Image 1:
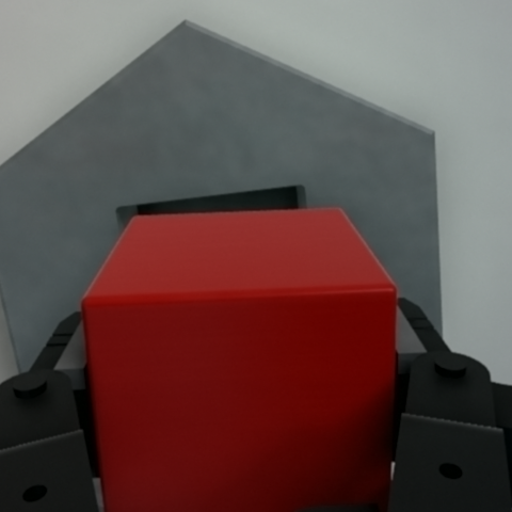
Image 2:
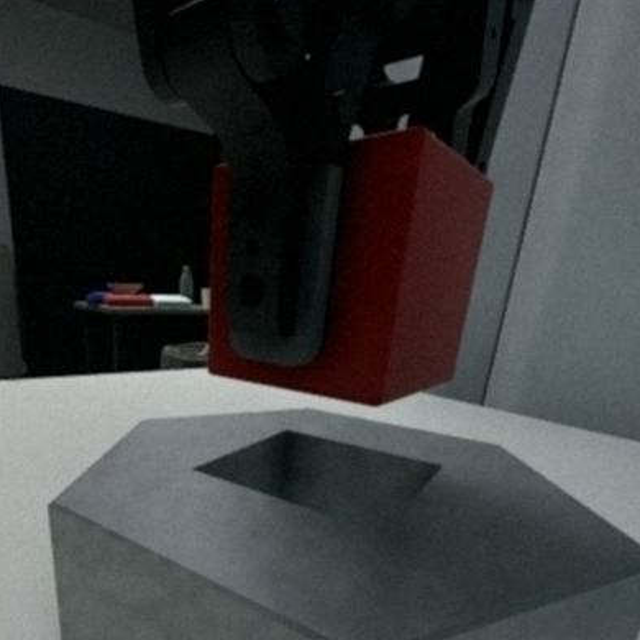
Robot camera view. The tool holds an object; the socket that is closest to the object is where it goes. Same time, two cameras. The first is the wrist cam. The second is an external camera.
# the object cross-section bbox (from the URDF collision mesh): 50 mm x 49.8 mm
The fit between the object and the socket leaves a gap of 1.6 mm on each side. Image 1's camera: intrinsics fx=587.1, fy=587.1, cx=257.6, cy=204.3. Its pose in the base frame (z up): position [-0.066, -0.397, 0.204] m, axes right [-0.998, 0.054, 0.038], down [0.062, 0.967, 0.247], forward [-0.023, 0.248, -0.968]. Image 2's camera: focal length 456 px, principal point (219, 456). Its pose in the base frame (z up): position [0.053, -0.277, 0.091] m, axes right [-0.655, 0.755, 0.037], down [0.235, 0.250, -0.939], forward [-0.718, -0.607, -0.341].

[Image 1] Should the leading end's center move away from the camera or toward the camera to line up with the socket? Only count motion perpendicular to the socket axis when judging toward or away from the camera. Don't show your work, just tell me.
Away
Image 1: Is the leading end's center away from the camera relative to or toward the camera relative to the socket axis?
Toward
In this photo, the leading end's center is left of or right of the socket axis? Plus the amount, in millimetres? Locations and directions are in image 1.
Right, 5.2 mm
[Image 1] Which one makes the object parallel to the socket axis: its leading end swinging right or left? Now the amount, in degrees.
0°
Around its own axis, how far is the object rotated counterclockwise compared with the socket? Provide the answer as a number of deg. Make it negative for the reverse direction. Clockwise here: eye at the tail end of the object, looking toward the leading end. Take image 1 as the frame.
-5
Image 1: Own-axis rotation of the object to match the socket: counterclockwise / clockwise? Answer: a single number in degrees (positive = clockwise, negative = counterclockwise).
-5
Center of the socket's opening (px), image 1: (222, 284)
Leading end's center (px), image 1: (241, 307)
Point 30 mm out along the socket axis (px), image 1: (219, 331)
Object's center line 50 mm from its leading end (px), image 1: (245, 432)
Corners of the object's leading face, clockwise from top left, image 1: (131, 214), (342, 206), (340, 391), (147, 401)
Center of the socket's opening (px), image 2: (321, 467)
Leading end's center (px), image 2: (331, 378)
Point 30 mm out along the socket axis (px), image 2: (334, 361)
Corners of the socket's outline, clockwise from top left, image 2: (190, 469), (287, 429), (443, 465), (382, 533)
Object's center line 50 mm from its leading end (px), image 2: (356, 173)
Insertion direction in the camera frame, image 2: [-0.04, 0.94, 0.34]
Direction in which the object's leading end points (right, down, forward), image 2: [-0.04, 0.94, 0.34]
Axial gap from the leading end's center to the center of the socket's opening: 24.2 mm
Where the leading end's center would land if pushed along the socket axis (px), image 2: (321, 459)
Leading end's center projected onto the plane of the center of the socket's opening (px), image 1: (240, 272)
